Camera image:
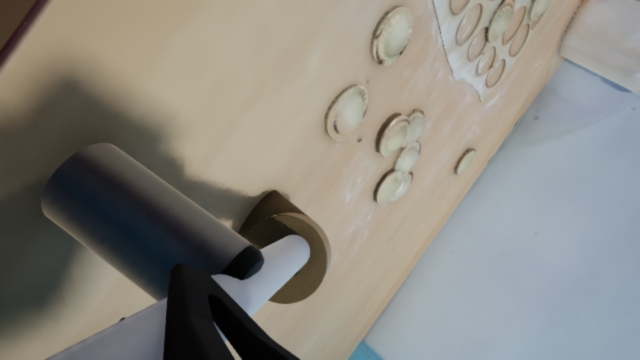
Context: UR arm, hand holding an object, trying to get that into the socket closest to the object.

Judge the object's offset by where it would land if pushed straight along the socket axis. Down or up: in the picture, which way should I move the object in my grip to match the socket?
down
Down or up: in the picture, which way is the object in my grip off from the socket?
up
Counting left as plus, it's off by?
-8.6 mm
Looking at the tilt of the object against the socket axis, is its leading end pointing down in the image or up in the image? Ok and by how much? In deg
down, 1°
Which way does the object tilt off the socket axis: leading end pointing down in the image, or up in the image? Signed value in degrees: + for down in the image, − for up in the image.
1
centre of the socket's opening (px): [283, 259]
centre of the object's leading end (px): [293, 251]
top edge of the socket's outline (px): [283, 239]
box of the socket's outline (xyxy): [264, 240, 302, 279]
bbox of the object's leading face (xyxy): [277, 234, 310, 268]
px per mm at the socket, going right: 1.3
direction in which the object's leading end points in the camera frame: [0.15, 0.01, 0.99]
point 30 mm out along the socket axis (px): [272, 268]
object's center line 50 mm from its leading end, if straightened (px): [276, 265]
